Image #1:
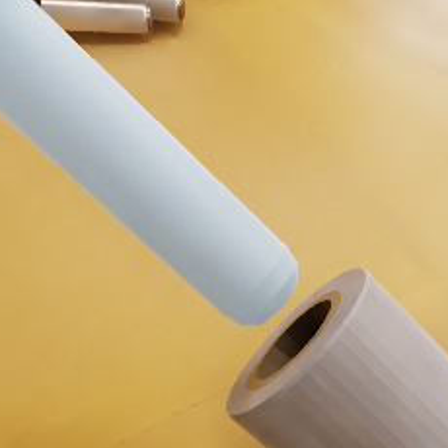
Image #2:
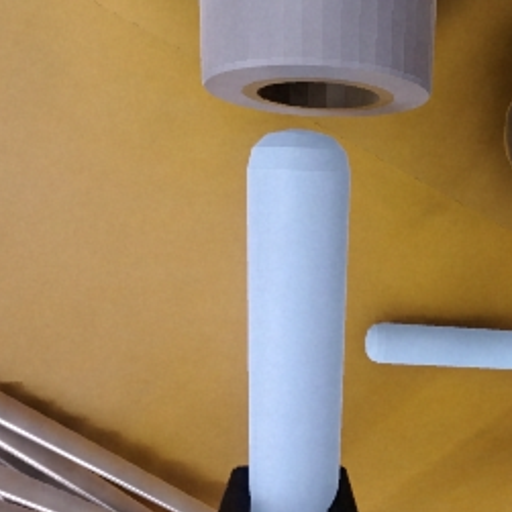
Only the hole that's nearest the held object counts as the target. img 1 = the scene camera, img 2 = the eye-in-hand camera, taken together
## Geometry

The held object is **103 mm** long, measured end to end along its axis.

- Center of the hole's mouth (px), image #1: (292, 339)
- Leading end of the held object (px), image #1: (281, 306)
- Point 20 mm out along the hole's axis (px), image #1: (189, 242)
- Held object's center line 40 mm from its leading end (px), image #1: (58, 98)
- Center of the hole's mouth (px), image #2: (319, 96)
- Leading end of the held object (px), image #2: (300, 130)
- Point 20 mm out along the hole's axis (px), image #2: (317, 249)
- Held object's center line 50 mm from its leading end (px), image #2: (295, 472)
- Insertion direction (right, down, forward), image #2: [0.03, -0.99, -0.16]
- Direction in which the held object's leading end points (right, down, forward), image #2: [0.04, -0.98, -0.20]
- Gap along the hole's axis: 4 mm
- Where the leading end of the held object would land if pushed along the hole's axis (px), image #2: (300, 94)
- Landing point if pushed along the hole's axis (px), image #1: (302, 327)
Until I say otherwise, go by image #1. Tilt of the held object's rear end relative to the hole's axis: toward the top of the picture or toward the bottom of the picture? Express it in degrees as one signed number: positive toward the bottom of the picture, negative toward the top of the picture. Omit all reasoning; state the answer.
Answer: 1
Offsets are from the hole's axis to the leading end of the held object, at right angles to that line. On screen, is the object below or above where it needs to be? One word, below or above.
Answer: above
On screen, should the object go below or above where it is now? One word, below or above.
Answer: below
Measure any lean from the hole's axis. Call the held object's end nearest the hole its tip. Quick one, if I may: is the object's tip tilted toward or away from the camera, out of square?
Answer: Toward
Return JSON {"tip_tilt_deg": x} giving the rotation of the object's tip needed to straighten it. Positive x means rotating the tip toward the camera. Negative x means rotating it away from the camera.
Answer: {"tip_tilt_deg": -2}
